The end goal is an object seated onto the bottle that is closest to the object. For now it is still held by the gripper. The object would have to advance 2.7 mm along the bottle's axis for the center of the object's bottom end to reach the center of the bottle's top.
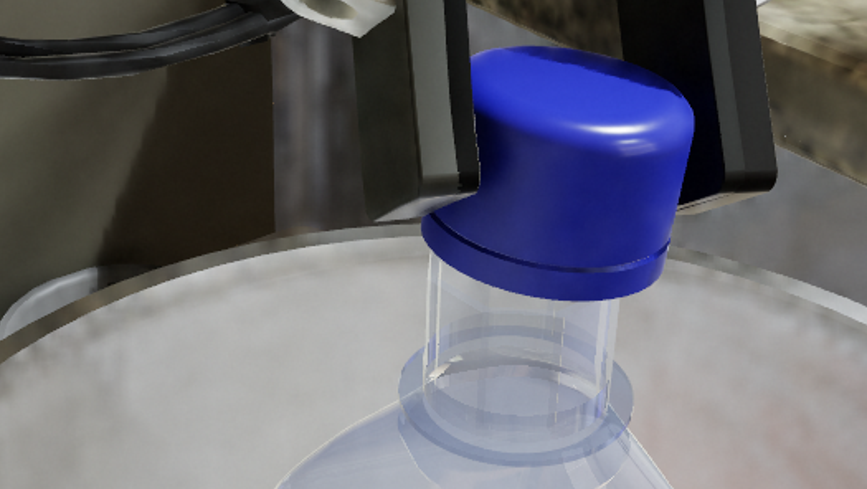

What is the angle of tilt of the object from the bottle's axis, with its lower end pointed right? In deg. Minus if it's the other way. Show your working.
Lower end at (541, 240)
20 mm back along its center line: (569, 96)
If it were straight, that would be at (551, 98)
The difference has a component of 18.1 px right
At about 8.25 px/mm, that's 18.1 / 8.25 = 2.2 mm
Its tail end leans asin(2.2 / 20) = 6° that way, so its lower end points left
Answer: -6
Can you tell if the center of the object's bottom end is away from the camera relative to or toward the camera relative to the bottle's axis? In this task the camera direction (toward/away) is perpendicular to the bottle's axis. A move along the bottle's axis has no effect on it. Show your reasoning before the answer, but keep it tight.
Lower end at (541, 240), bottle at (523, 263)
Gap along the axis ≈ 2.7 mm
Pushed straight on, it lands at (540, 258)
Its miss has a component of 6.0 px away from the camera
Scale that way ≈ 3.86 px/mm
Offset = 6.0 / 3.86 = 1.6 mm
Answer: away
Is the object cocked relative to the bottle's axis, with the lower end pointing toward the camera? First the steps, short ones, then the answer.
If it were straight, the object would be seen about 61° from end-on
It's seen about 64° from end-on
Its tail end leans 64 - 61 = 3° away from the camera, so its lower end points toward the camera
Answer: yes
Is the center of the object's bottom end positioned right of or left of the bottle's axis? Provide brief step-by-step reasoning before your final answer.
Lower end at (541, 240), bottle at (523, 263)
Gap along the axis ≈ 2.7 mm
Pushed straight on, it lands at (540, 258)
Its miss has a component of 16.3 px right
Scale that way ≈ 7.77 px/mm
Offset = 16.3 / 7.77 = 2.1 mm
Answer: right
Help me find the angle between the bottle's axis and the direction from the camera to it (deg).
60
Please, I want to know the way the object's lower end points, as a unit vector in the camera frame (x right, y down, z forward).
[-0.10, 0.87, 0.48]
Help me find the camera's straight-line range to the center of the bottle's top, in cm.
19.7 cm
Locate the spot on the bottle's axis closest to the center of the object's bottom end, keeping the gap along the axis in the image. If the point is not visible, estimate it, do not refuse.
(524, 245)
